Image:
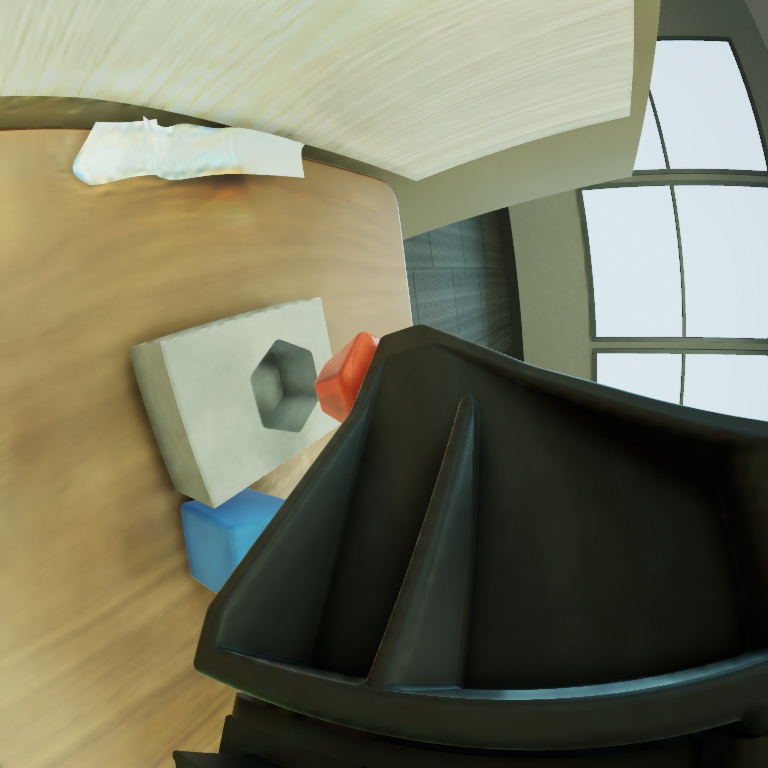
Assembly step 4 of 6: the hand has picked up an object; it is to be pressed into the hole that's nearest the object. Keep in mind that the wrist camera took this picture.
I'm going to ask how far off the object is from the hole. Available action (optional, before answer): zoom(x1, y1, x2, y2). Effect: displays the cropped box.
zoom(160, 320, 340, 500)
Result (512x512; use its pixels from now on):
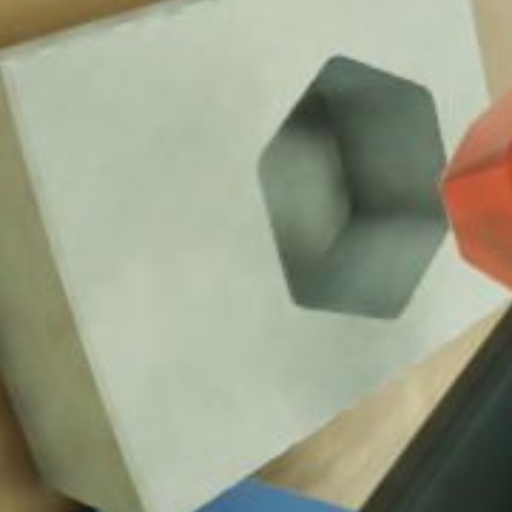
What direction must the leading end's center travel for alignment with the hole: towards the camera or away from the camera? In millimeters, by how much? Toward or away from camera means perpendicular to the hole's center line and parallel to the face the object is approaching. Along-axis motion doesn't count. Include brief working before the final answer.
Leading end at (489, 197), hole at (365, 191)
Gap along the axis ≈ 20.5 mm
Pushed straight in, it lands at (349, 193)
Its miss has a component of 16.0 px towards the camera
Scale that way ≈ 6.5 px/mm
Offset = 16.0 / 6.5 = 2.5 mm
Final answer: 2.5 mm away
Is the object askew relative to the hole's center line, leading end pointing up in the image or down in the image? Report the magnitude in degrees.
5 degrees down
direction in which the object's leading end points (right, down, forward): [-0.84, 0.07, 0.53]
